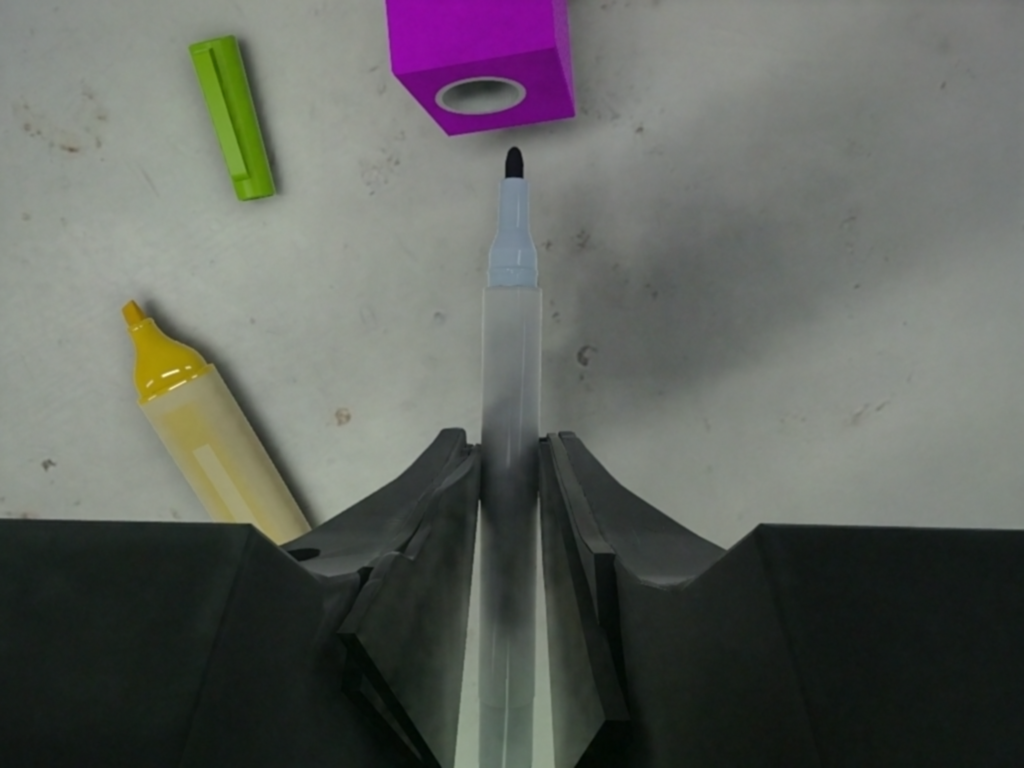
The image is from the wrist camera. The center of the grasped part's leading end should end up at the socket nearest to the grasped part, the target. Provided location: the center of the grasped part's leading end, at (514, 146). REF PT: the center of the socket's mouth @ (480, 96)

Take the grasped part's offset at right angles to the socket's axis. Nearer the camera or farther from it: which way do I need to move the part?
Nearer the camera.
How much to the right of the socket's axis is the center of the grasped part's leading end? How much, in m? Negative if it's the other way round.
0.0063
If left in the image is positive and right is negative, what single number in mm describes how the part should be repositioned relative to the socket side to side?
+6.3 mm
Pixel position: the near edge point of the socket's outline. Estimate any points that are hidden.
(478, 80)
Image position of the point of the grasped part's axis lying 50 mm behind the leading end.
(511, 374)
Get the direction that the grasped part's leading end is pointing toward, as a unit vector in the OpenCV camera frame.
[0.02, -1.00, -0.03]
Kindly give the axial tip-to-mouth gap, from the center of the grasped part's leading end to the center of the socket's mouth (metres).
0.0082 m
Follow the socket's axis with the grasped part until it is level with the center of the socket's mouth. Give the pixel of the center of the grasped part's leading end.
(511, 109)
